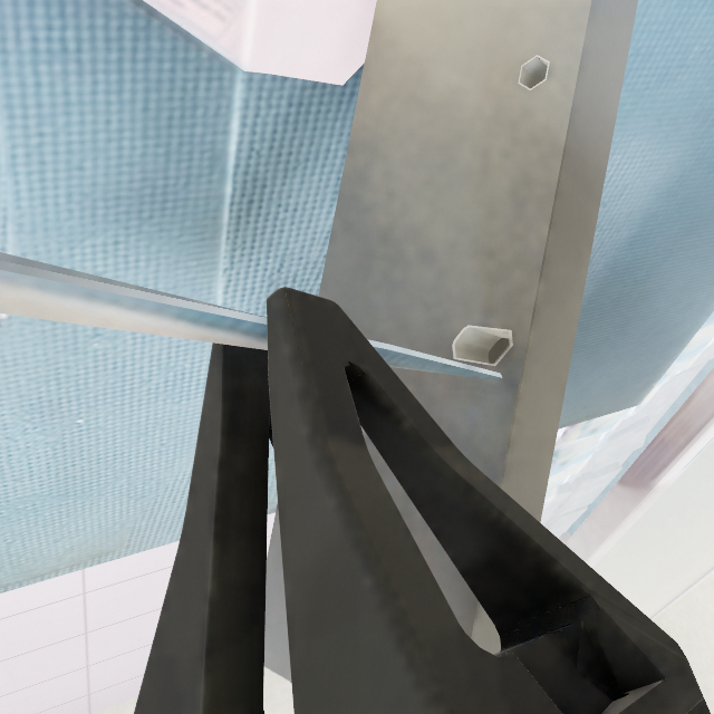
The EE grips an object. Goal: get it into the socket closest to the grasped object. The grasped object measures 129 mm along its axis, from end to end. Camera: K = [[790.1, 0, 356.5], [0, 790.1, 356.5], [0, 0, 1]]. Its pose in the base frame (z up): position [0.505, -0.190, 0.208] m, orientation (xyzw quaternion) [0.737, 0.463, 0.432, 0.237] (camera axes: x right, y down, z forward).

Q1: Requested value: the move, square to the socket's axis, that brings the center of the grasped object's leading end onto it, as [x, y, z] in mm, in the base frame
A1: [-0.7, 1.1, -9.4]
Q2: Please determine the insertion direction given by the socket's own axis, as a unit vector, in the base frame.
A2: [0.84, 0.55, 0.00]
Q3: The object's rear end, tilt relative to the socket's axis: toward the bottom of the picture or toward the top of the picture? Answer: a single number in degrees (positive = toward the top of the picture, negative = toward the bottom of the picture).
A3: -1
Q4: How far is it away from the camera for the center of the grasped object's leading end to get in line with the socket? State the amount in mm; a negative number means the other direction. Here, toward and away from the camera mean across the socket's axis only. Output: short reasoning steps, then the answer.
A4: Leading end at (485, 374), socket at (481, 345)
Gap along the axis ≈ 5.5 mm
Pushed straight in, it lands at (497, 377)
Its miss has a component of 23.9 px nearer to the camera
Scale that way ≈ 3.49 px/mm
Offset = 23.9 / 3.49 = 6.8 mm
So: 6.8
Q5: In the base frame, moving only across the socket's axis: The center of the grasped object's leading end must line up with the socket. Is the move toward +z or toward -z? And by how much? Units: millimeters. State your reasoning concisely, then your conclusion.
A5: Move toward the bottom of the picture ≈ -6.6 mm, along [0.44, -0.68, 0.59]
Move further from the camera ≈ 6.9 mm, along [0.32, -0.49, -0.81]
z: -6.6 × 0.59 + 6.9 × -0.81 = -9.5 mm
So: -z, 9.5 mm
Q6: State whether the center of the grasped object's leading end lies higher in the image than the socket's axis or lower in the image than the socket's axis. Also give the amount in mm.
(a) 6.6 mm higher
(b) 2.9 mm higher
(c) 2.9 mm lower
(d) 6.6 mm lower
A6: d
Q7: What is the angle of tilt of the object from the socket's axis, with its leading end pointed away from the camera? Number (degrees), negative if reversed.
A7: 6
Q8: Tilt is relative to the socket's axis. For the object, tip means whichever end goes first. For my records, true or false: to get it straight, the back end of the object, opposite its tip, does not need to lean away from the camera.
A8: False
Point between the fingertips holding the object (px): (273, 316)
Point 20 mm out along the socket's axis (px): (435, 331)
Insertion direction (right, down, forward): [0.65, 0.15, 0.74]
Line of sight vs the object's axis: 27°
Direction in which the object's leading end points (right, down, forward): [0.58, 0.11, 0.80]
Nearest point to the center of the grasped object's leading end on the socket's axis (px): (469, 341)
